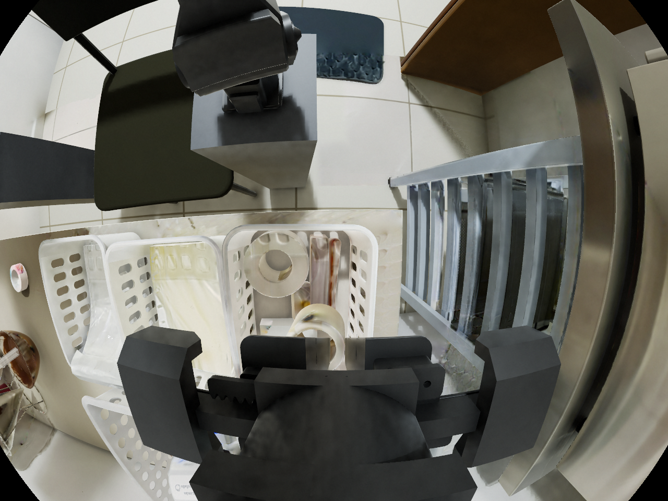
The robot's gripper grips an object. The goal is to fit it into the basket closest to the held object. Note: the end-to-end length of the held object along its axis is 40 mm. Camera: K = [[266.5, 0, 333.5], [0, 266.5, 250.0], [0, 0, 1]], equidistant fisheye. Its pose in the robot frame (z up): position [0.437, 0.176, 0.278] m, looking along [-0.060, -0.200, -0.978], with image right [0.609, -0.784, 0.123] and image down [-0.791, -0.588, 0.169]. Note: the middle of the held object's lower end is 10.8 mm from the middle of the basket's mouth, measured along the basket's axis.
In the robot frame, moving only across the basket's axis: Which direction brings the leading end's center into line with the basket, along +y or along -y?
+y

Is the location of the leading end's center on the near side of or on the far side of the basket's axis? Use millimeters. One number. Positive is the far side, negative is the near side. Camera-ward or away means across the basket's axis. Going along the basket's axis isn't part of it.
-1

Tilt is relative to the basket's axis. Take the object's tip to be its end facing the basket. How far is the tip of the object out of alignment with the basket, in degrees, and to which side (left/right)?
8.2 degrees, right

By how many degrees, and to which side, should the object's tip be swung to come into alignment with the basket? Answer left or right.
8.2 degrees, left

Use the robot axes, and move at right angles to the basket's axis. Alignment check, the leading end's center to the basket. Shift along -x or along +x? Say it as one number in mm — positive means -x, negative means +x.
10

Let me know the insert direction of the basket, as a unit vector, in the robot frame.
[0.00, 0.00, -1.00]

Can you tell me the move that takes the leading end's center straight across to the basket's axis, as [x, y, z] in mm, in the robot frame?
[-9.5, 10.1, 0.0]
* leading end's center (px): (319, 327)
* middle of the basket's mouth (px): (301, 324)
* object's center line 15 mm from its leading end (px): (317, 335)
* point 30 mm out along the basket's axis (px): (301, 341)
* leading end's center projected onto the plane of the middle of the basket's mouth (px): (318, 322)
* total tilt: 10.3°
